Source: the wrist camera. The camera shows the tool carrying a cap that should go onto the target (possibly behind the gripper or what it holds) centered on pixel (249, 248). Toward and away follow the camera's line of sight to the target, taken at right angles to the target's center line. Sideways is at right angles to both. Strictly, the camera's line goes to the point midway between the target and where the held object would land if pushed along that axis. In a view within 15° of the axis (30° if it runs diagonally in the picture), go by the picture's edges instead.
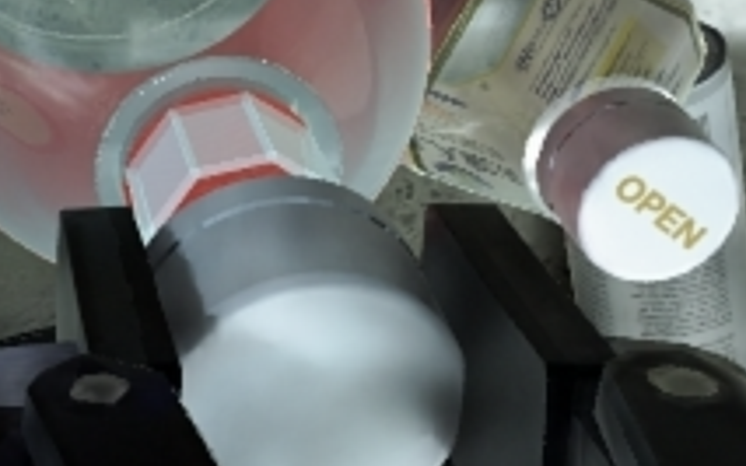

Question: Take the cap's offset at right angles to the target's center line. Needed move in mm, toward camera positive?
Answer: -5.8 mm
